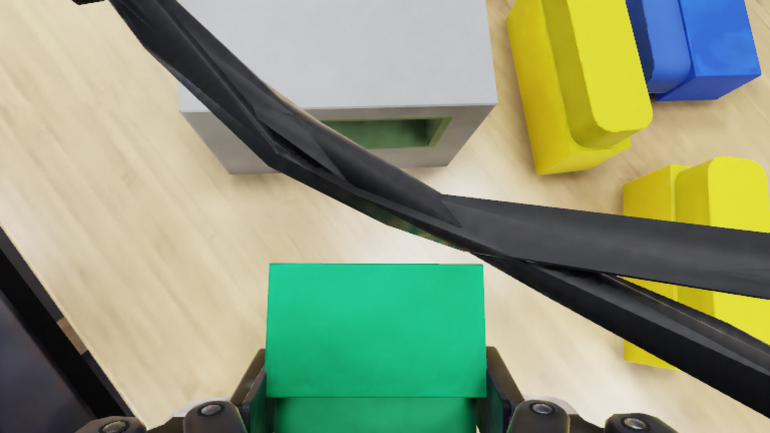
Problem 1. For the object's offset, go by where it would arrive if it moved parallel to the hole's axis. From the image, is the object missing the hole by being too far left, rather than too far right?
No
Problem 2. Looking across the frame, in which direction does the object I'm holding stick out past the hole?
To the right.
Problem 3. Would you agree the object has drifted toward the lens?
Yes
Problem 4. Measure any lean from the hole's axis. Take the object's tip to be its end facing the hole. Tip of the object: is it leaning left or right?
Right.
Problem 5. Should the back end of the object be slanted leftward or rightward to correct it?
It should be slanted rightward.
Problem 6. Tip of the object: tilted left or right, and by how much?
Right by 4°
